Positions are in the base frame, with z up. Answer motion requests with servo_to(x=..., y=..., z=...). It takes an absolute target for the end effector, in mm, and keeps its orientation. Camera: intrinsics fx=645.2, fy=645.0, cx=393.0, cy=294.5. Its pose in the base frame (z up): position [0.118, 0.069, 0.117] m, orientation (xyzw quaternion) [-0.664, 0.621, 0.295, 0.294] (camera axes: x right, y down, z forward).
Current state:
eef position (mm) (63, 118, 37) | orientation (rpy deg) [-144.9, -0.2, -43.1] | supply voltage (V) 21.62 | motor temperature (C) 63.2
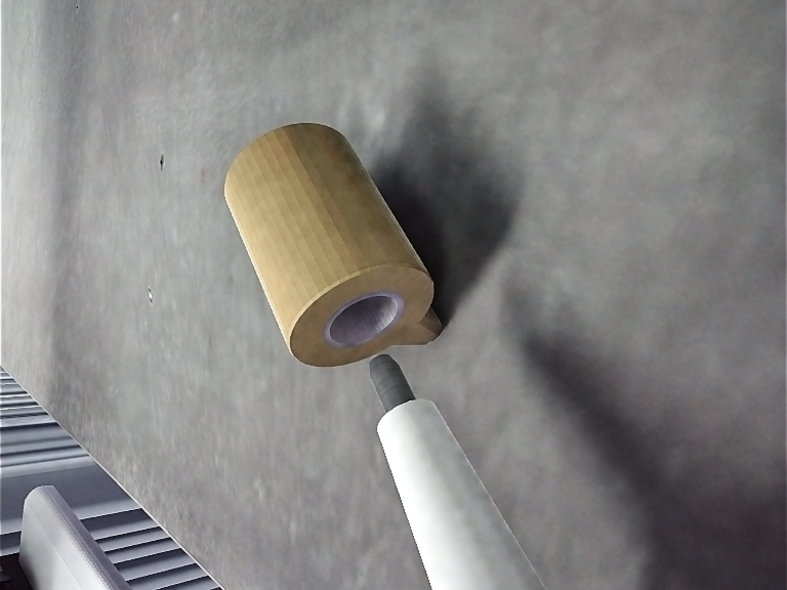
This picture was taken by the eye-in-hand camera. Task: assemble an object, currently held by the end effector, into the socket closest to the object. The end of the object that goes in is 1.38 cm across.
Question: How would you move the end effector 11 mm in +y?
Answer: servo_to(x=63, y=129, z=37)
